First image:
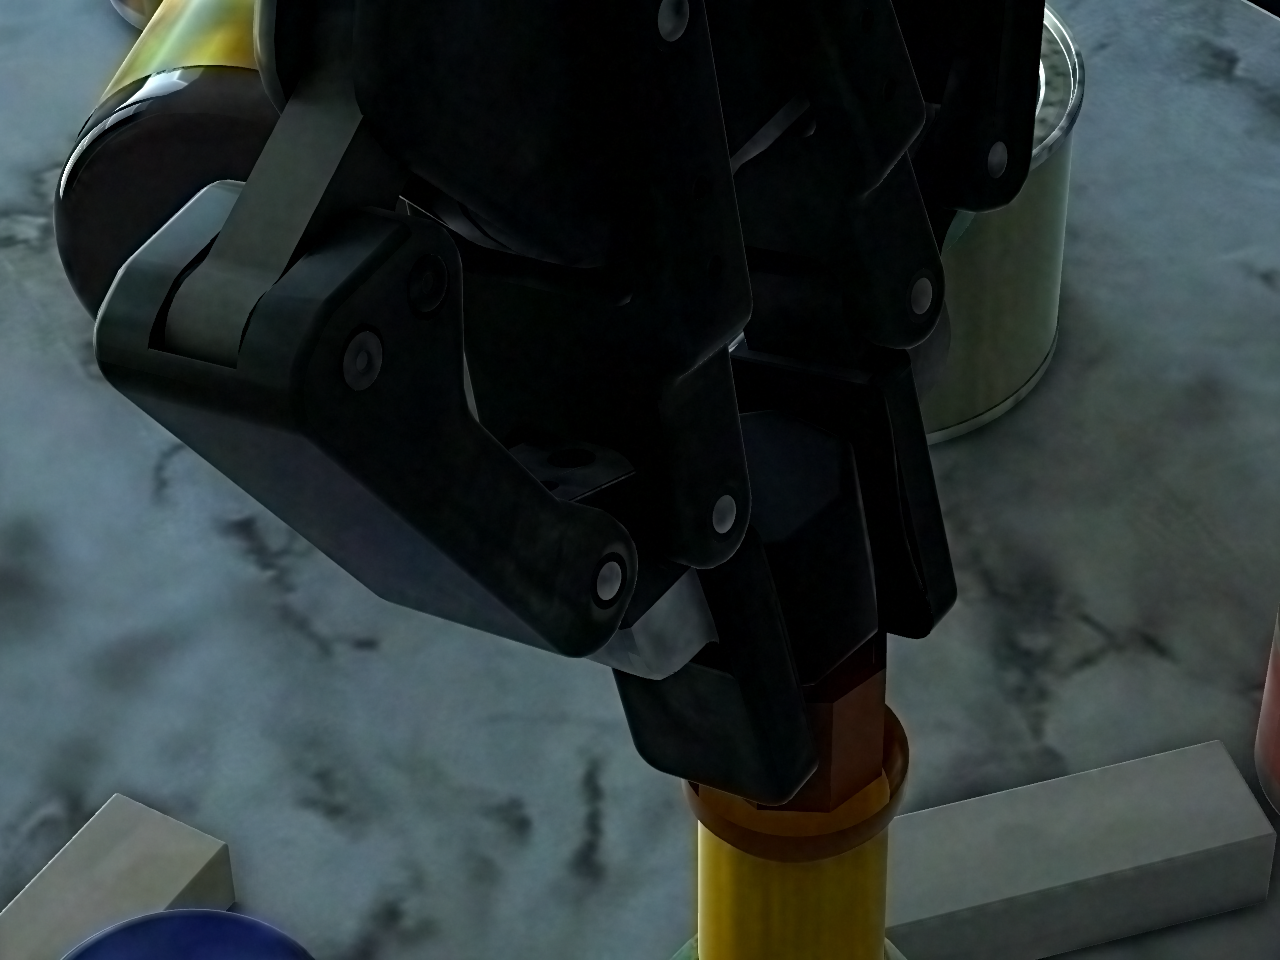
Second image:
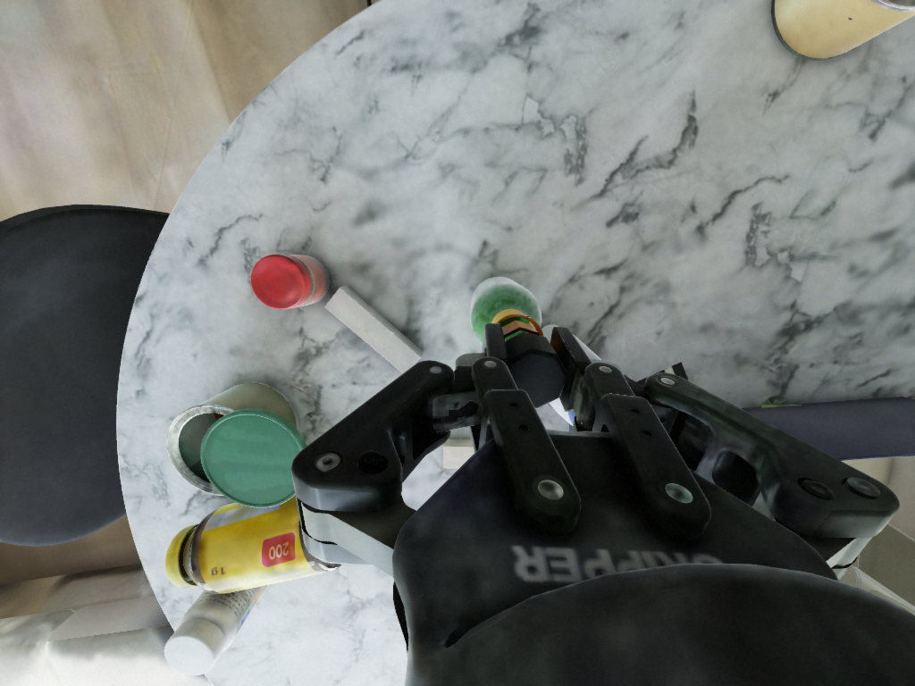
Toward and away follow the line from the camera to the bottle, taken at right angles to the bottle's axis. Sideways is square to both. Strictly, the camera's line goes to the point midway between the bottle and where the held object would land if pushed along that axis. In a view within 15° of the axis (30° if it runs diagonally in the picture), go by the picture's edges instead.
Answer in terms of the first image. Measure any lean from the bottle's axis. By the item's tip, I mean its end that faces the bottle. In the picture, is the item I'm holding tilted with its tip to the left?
No
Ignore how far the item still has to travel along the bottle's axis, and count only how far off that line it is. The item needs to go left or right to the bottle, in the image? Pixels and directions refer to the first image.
Right
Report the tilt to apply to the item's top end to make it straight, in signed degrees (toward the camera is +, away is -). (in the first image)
+2°
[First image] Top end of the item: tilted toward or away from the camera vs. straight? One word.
away
